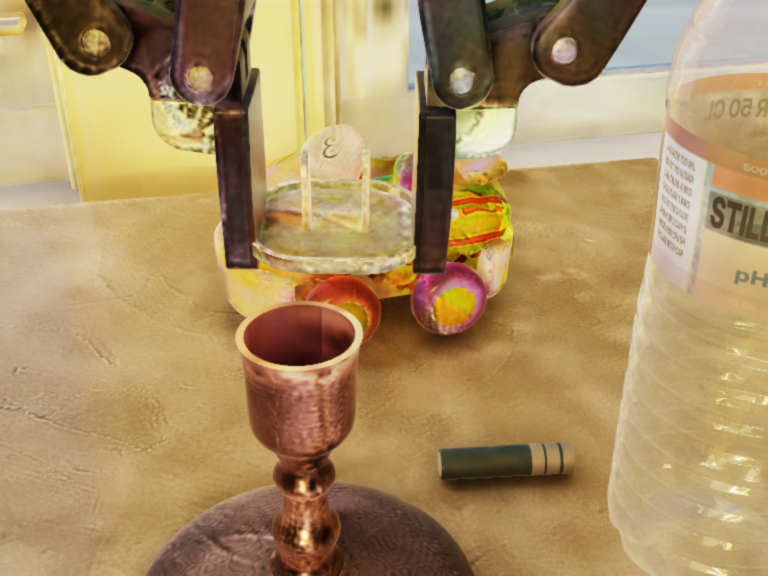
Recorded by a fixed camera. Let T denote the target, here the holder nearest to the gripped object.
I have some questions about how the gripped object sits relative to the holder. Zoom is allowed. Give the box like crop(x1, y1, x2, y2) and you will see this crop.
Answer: crop(140, 70, 470, 400)
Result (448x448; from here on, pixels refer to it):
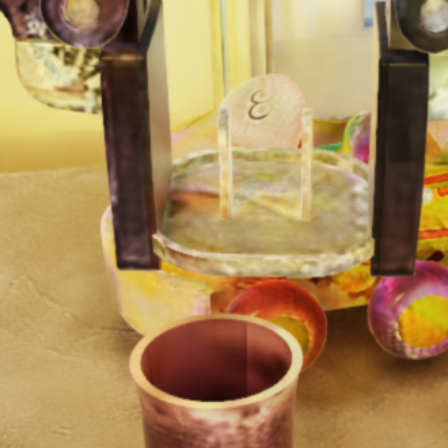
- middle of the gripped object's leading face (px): [267, 218]
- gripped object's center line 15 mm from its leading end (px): [265, 134]
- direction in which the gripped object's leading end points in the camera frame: [-0.01, 0.82, 0.58]
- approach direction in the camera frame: [-0.01, 0.86, 0.51]
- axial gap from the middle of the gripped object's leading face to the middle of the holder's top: 28 mm
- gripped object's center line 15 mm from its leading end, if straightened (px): [265, 131]
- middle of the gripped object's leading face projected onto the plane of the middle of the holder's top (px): [269, 365]
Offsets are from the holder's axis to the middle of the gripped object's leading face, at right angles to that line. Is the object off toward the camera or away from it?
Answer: toward
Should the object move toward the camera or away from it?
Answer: away
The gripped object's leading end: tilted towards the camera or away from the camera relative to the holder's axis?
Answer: away
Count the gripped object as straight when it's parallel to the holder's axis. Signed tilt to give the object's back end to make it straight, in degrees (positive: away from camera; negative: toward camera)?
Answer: +4.7°
